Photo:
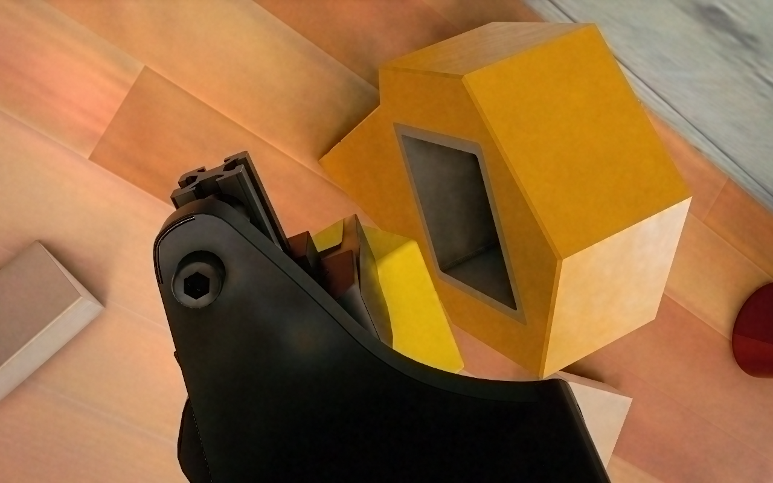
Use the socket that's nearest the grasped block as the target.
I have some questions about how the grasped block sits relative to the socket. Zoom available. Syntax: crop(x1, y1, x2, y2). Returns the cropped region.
crop(260, 0, 720, 460)
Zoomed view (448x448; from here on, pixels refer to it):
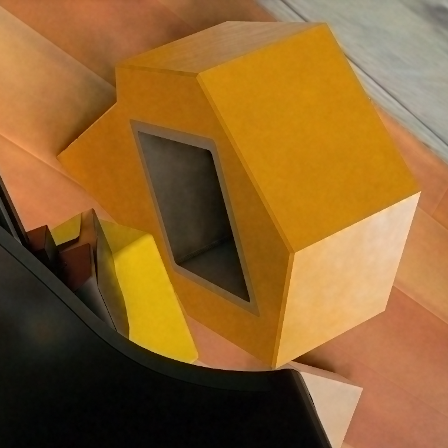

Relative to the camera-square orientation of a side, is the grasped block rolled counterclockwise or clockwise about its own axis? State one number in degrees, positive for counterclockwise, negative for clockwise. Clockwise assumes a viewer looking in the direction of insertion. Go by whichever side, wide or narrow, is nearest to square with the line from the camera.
-27.0

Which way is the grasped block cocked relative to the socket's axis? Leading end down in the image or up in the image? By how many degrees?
up, 6.8°

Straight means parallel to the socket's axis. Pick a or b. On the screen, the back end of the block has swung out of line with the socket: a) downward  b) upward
a

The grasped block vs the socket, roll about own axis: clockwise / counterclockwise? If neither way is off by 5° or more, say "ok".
ok

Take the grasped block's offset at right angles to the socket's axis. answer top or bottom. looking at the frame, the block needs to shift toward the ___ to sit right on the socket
top

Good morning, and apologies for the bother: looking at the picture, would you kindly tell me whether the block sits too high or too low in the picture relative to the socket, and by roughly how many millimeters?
Too low, by 8.6 mm

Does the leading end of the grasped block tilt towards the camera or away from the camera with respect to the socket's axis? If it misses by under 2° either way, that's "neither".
away

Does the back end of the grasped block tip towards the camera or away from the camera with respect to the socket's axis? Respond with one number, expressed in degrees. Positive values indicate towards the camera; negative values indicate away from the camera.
4.5
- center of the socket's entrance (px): (191, 213)
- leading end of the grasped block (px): (138, 281)
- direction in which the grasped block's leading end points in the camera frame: [0.79, -0.48, 0.39]
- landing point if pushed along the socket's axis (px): (209, 248)
